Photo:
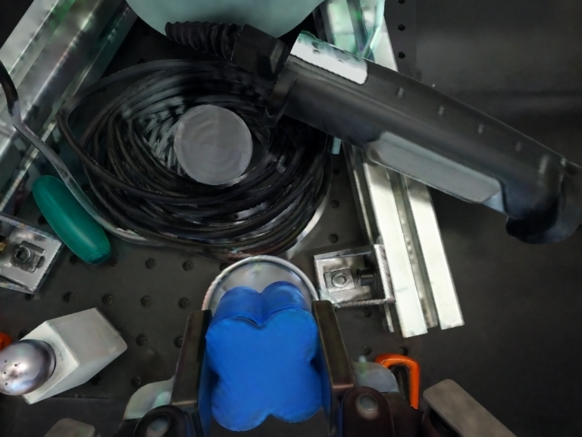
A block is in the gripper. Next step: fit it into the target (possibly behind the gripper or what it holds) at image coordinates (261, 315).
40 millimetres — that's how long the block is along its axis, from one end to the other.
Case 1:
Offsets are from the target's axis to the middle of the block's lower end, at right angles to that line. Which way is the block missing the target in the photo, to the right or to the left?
It's missing it to the right.
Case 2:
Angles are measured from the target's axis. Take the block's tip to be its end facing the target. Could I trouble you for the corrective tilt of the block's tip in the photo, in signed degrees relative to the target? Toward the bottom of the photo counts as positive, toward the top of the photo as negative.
+12°
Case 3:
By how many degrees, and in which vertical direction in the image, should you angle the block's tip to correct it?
12° down
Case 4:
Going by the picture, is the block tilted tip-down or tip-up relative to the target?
tip-up
